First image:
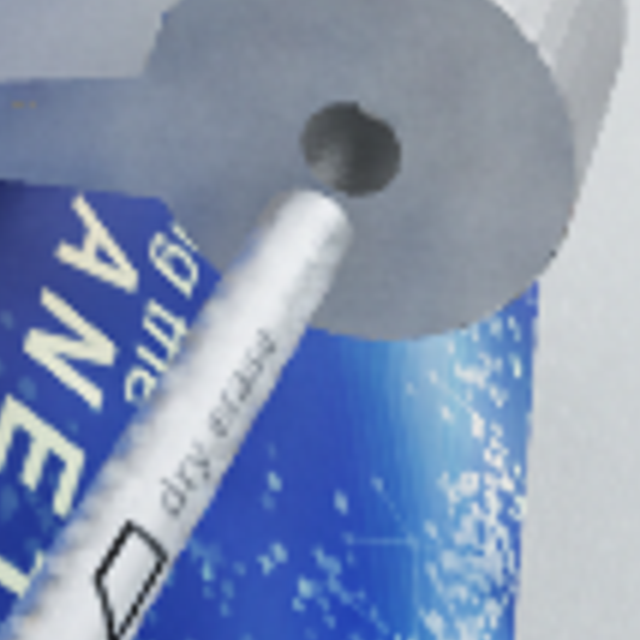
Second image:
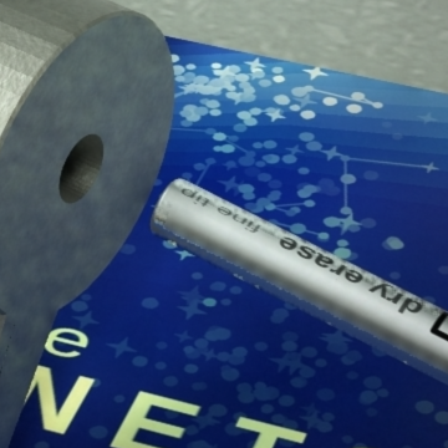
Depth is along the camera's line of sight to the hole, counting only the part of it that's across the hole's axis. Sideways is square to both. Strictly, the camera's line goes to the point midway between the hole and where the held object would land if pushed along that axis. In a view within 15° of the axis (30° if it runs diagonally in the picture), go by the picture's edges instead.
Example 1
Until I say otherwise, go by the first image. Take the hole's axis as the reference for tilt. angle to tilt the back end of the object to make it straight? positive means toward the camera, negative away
+9°
